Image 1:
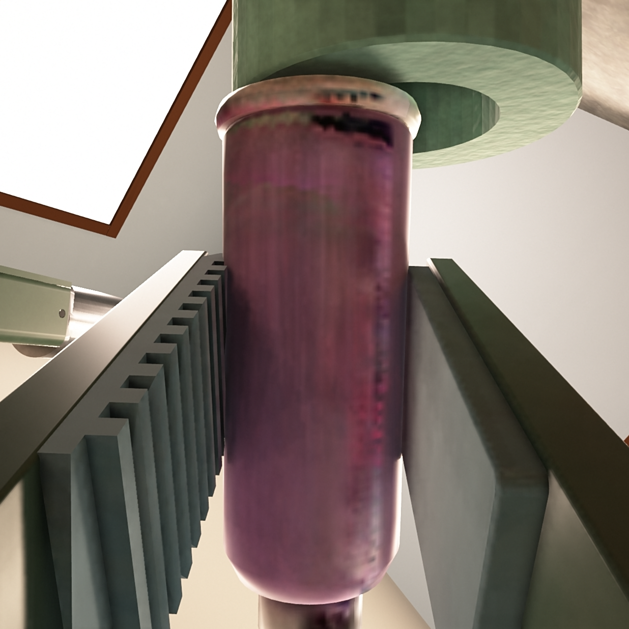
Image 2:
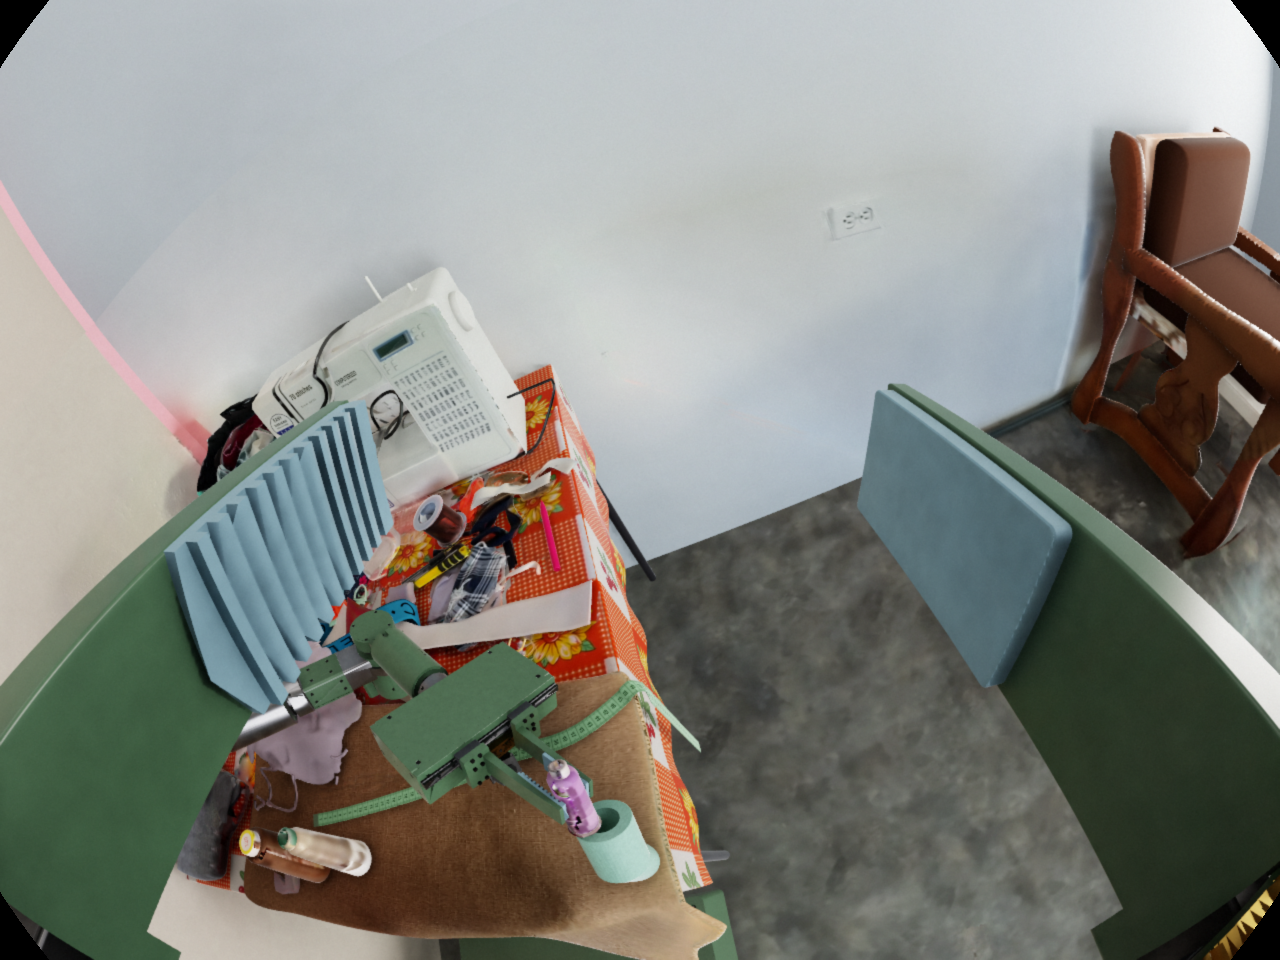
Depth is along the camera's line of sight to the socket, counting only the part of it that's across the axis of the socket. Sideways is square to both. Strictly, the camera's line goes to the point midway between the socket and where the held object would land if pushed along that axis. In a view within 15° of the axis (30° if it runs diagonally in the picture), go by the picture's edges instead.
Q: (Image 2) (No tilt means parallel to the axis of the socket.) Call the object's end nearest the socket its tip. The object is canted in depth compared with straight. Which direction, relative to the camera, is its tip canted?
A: Away from the camera
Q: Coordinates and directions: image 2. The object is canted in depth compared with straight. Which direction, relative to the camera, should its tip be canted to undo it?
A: Toward the camera
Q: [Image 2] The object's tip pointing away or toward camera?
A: away
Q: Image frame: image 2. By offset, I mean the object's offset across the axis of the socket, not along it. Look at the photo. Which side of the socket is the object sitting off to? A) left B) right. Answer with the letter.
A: A
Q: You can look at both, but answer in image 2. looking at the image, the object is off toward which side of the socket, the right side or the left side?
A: the left side
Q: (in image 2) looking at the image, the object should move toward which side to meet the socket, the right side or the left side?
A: the right side
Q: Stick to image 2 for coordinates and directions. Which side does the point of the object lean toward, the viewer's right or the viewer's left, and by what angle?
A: The viewer's left, 2°
